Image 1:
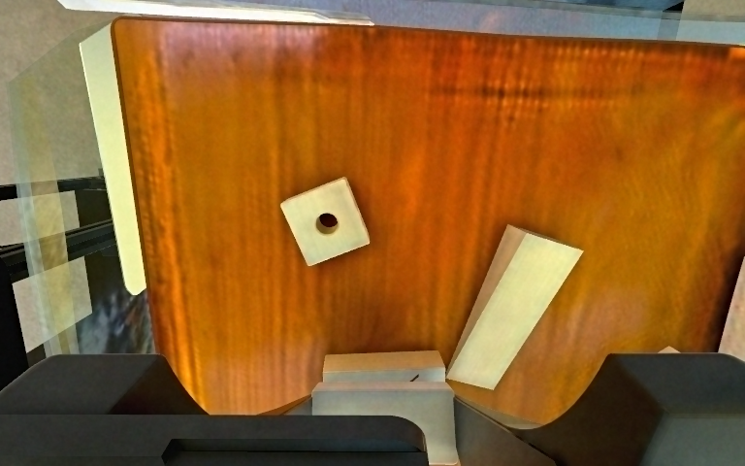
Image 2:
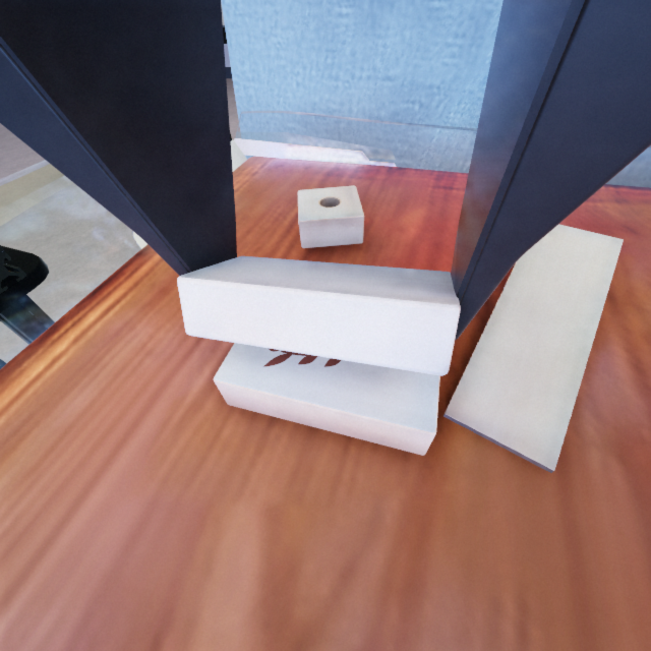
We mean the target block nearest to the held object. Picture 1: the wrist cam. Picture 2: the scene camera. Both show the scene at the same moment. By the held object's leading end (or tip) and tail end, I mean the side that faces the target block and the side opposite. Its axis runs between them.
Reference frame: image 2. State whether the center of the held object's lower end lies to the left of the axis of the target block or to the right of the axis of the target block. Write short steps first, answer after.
Leading end at (320, 330), target block at (330, 359)
Gap along the axis ≈ 12.3 mm
Pushed straight on, it lands at (323, 358)
Its miss has a component of 6.7 px left
Scale that way ≈ 3.47 px/mm
Offset = 6.7 / 3.47 = 1.9 mm
=> Left
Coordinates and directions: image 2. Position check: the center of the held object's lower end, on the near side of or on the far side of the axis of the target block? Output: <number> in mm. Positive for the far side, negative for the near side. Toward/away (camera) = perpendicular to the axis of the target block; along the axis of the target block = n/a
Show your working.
Image 2: leading end at (320, 330), target block at (330, 359)
Image 1: leading end at (382, 414), target block at (384, 395)
Let g be the gap along the axis, d the offset away from image 2's camera, and s the offset to the right in image 2
s ≈ -1.9 mm
In image 2 it looks 7.7 mm out along the axis: 0.58 g + 0.81 d + 0.01 s = 7.7
In image 1 it looks 7.9 mm out along the axis: 0.65 g - 0.74 d - 0.19 s = 7.9
Solving: g = 12.4 mm, d = 0.7 mm
=> 0.7
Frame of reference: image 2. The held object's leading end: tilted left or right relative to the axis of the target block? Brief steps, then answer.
Leading end at (320, 330)
10 mm back along its center line: (320, 293)
If it were straight, that would be at (317, 302)
The difference has a component of 3.7 px right
At about 4.13 px/mm, that's 3.7 / 4.13 = 0.9 mm
Its tail end leans asin(0.9 / 10) = 5° that way, so its leading end points left
=> Left
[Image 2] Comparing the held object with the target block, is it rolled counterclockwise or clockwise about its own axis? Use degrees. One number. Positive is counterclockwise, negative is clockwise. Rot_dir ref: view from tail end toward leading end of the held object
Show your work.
Across its leading end, its midline runs from (218, 316) to (446, 347)
Matched to the target block, that would run from (217, 316) to (446, 346)
So it's rolled about 1° clockwise
=> -1
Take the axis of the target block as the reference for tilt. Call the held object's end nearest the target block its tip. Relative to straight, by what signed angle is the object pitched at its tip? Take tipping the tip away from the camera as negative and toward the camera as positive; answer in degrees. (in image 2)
+26°
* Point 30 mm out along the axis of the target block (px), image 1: (391, 447)
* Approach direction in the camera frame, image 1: [-0.05, -0.24, 0.97]
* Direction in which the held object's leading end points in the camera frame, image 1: [0.02, 0.21, 0.98]
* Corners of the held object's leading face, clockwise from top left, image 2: (182, 336), (244, 301), (444, 325), (448, 379)
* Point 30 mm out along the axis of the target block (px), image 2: (324, 278)
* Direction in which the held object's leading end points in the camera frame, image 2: [-0.01, 0.92, 0.38]
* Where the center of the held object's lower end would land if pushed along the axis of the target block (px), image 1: (380, 395)
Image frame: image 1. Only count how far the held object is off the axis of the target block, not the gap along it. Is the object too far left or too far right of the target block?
left
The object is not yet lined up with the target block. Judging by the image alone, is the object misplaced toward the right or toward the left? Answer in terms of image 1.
Toward the left
